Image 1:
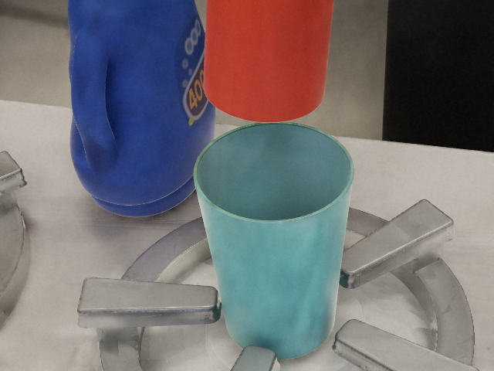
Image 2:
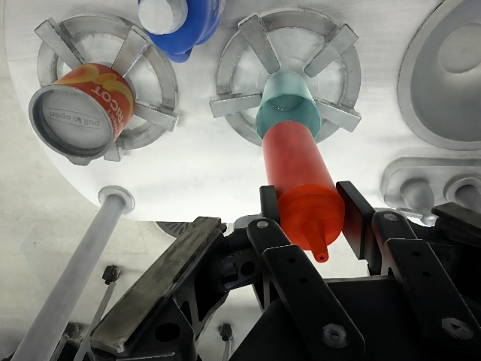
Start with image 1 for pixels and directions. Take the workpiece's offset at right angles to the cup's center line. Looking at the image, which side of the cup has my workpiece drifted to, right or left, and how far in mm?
Left, 1.9 mm
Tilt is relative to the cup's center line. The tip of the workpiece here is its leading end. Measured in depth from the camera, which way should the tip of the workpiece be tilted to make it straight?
Away from the camera
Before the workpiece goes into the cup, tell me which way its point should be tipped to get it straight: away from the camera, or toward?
Away
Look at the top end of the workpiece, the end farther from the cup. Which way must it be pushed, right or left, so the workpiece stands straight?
Left
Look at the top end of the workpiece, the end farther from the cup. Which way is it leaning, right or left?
Right
